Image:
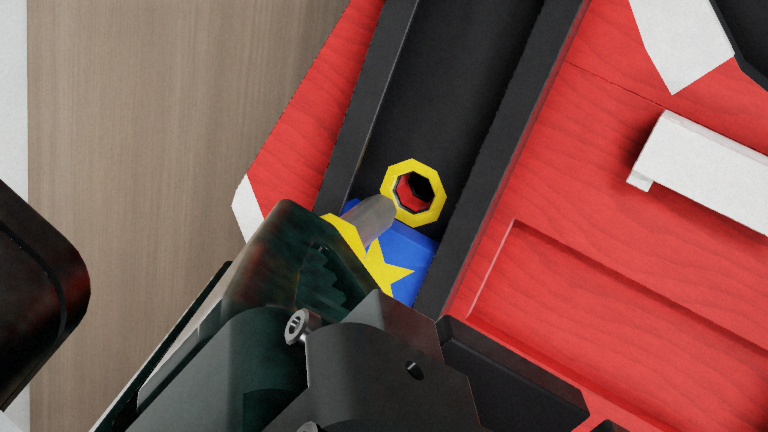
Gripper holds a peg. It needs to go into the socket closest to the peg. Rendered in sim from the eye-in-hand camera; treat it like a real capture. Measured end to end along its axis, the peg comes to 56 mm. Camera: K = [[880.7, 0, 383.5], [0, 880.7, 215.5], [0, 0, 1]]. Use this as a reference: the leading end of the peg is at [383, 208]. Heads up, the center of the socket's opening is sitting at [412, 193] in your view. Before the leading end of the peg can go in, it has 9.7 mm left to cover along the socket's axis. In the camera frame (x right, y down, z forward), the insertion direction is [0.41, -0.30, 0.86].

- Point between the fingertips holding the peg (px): [277, 246]
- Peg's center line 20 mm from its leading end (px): [350, 233]
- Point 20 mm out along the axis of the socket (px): [382, 215]
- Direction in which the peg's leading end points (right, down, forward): [0.39, -0.31, 0.86]
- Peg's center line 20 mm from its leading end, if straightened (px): [349, 232]
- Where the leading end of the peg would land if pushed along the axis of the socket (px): [397, 197]
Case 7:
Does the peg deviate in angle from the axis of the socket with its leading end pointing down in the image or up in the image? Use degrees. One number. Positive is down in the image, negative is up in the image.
-1
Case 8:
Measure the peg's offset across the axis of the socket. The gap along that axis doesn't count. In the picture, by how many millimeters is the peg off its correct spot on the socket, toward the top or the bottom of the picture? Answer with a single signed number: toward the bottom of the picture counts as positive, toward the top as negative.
+1.8 mm
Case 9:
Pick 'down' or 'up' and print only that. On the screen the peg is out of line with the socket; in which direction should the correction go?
up
